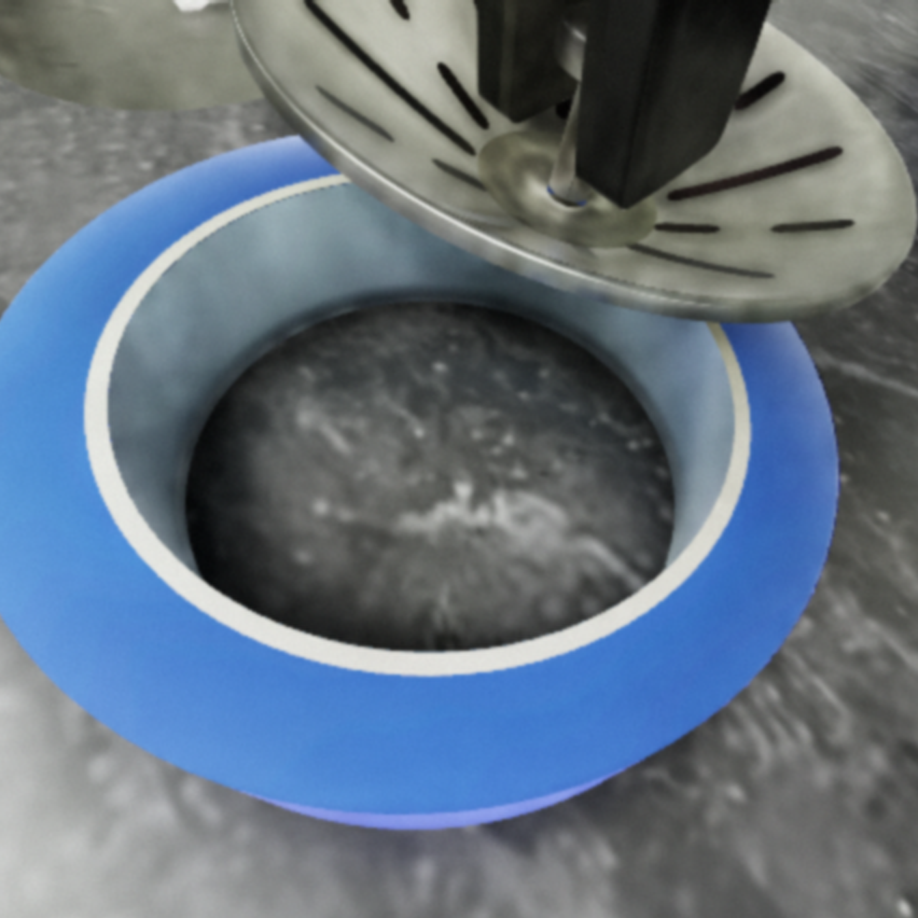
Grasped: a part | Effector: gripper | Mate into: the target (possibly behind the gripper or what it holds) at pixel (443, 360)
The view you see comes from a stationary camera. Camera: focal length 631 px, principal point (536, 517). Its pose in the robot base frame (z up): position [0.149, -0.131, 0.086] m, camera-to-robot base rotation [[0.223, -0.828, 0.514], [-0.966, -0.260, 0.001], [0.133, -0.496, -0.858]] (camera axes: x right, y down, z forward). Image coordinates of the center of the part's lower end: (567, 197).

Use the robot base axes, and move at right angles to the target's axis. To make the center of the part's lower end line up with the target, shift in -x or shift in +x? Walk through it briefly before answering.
Move right ≈ -14.0 mm, along [0.17, -0.99, 0.00]
Move away from the camera ≈ -29.6 mm, along [0.99, 0.17, 0.00]
x: -14.0 × 0.17 + -29.6 × 0.99 = -31.7 mm
=> -x
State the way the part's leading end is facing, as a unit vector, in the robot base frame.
[-0.06, 0.12, -0.99]
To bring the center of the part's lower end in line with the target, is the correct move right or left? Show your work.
Leading end at (567, 197), target at (443, 360)
Gap along the axis ≈ 5.4 mm
Pushed straight in, it lands at (560, 230)
Its miss has a component of 100.7 px right
Scale that way ≈ 7.17 px/mm
Offset = 100.7 / 7.17 = 14.0 mm
=> left
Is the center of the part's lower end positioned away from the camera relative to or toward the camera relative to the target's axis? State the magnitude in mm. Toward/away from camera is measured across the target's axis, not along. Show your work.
Leading end at (567, 197), target at (443, 360)
Gap along the axis ≈ 5.4 mm
Pushed straight in, it lands at (560, 230)
Its miss has a component of 144.5 px away from the camera
Scale that way ≈ 4.88 px/mm
Offset = 144.5 / 4.88 = 29.6 mm
=> away, 29.6 mm
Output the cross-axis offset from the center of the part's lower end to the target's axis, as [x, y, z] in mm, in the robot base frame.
[-31.6, 8.8, 0.0]
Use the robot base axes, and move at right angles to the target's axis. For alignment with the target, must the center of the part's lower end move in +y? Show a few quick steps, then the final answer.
Move right ≈ -14.0 mm, along [0.17, -0.99, 0.00]
Move away from the camera ≈ -29.6 mm, along [0.99, 0.17, 0.00]
y: -14.0 × -0.99 + -29.6 × 0.17 = 8.8 mm
=> yes
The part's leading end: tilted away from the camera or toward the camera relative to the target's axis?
toward
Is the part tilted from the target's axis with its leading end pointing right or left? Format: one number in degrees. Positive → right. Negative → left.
-7
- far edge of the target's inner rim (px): (475, 181)
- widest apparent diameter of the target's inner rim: 629 px
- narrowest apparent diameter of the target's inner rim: 474 px
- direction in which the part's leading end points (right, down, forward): [-0.26, 0.51, 0.82]
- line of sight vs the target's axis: 44 deg
